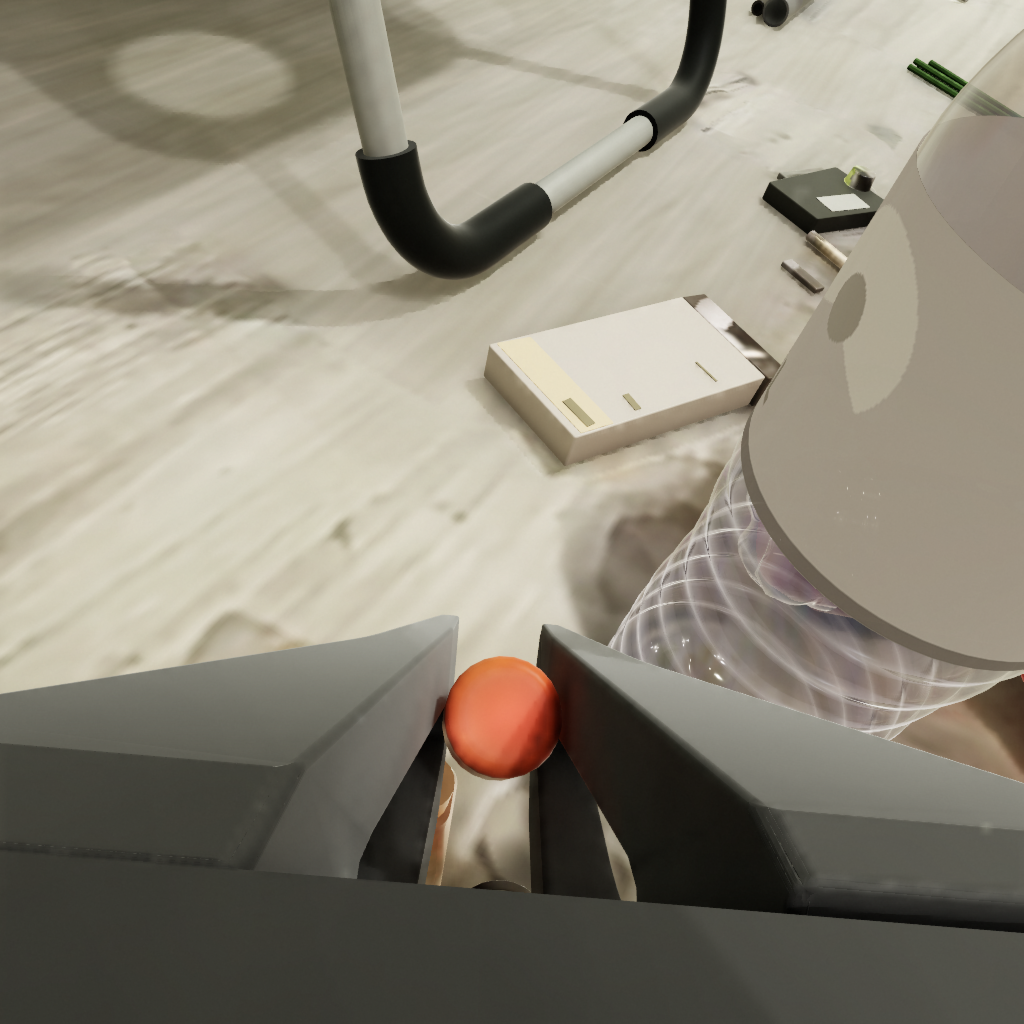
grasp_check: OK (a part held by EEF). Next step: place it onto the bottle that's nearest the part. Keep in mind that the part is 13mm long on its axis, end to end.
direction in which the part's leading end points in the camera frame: [-0.08, 0.34, 0.94]
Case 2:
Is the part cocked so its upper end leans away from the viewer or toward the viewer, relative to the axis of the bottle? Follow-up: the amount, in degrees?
18° toward
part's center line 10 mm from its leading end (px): (502, 717)
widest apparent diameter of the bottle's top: 54 px
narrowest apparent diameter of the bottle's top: 52 px
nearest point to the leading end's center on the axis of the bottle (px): (462, 660)
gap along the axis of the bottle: 50 mm
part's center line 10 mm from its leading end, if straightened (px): (511, 689)
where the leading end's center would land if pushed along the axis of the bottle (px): (450, 828)
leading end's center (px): (496, 723)
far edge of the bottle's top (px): (437, 756)
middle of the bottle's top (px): (428, 781)
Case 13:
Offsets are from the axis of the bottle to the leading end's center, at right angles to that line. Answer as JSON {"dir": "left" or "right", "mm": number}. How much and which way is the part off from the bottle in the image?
{"dir": "right", "mm": 6}
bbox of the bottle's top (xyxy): [402, 755, 454, 808]
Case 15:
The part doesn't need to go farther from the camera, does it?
Yes, it does.
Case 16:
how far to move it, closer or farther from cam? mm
farther, 6 mm
